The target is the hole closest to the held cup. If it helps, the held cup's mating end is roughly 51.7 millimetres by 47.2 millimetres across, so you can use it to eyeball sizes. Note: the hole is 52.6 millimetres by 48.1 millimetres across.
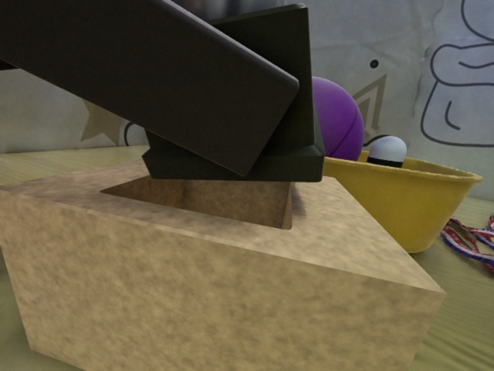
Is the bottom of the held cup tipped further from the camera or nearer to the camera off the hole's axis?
Further
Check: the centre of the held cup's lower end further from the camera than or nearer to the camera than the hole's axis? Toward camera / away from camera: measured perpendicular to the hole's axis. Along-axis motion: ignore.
Further
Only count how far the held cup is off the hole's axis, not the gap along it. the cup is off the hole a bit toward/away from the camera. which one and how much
away, 6.3 mm
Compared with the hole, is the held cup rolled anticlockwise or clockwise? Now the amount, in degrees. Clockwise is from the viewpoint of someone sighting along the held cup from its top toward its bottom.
Clockwise, 1°
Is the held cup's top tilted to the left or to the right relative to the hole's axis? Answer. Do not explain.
Left
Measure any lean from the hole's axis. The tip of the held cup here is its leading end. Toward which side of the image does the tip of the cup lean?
Right
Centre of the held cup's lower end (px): (244,145)
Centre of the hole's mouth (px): (218,184)
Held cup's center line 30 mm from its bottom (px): (231,49)
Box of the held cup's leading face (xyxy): [149, 121, 323, 182]
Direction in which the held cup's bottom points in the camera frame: [0.12, 0.81, 0.57]
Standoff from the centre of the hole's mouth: 14.5 mm
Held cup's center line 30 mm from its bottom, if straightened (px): (254,54)
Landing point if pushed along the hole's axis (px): (240,182)
